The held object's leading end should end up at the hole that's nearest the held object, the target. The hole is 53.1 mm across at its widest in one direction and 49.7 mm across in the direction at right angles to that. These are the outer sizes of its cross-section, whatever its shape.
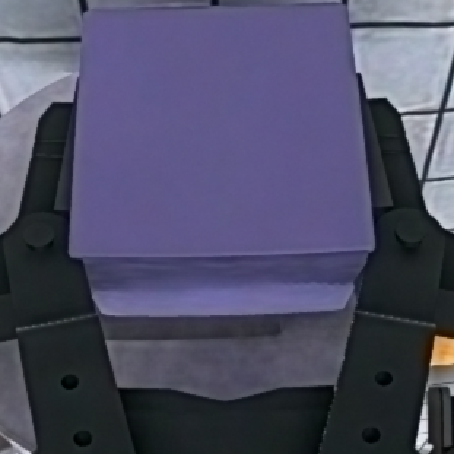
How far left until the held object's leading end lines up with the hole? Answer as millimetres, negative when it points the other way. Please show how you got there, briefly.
Leading end at (221, 213), hole at (163, 241)
Gap along the axis ≈ 12.3 mm
Pushed straight in, it lands at (223, 238)
Its miss has a component of 59.4 px right
Scale that way ≈ 4.38 px/mm
Offset = 59.4 / 4.38 = 13.6 mm
=> 13.6
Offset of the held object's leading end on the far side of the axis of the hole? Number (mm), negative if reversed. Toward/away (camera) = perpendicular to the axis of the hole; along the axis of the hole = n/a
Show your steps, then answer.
Leading end at (221, 213), hole at (163, 241)
Gap along the axis ≈ 12.3 mm
Pushed straight in, it lands at (223, 238)
Its miss has a component of 7.0 px closer to the camera
Scale that way ≈ 3.78 px/mm
Offset = 7.0 / 3.78 = 1.9 mm
=> -1.9
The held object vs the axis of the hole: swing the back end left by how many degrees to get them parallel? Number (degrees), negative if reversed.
2
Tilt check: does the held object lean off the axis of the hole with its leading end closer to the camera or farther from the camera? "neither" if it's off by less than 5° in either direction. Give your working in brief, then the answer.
Leading end at (221, 213)
50 mm back along its center line: (225, 118)
If it were straight, that would be at (206, 75)
The difference has a component of 42.8 px closer to the camera
At about 4.71 px/mm, that's 42.8 / 4.71 = 9.1 mm
Its back end leans asin(9.1 / 50) = 10° that way, so its leading end points farther from the camera
=> farther
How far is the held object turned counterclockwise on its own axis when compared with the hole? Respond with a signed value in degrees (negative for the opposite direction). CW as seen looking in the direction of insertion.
0
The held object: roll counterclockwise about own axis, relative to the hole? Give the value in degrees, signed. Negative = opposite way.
0
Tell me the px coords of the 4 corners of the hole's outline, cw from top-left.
(60, 155), (273, 146), (285, 335), (40, 339)
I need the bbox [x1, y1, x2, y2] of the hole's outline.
[40, 146, 285, 339]
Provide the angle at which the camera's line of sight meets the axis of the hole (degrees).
28
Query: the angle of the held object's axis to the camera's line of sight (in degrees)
19
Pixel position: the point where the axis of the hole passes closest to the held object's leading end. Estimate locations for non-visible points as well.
(158, 216)
